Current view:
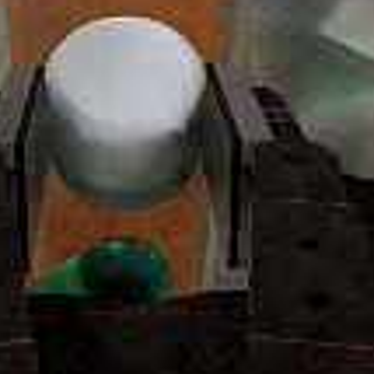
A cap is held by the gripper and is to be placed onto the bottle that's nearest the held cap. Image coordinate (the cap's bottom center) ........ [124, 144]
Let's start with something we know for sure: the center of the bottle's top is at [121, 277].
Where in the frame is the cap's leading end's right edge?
[200, 144]
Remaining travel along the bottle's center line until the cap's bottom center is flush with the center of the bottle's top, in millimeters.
36 mm
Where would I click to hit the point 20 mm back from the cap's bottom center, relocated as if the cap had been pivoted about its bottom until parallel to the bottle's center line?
[125, 74]
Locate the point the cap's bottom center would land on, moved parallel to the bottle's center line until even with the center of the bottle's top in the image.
[123, 246]
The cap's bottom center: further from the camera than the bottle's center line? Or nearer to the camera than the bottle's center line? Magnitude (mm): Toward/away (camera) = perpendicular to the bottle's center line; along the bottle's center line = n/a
further, 8 mm
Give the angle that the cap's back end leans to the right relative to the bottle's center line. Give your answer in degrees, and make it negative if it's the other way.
0
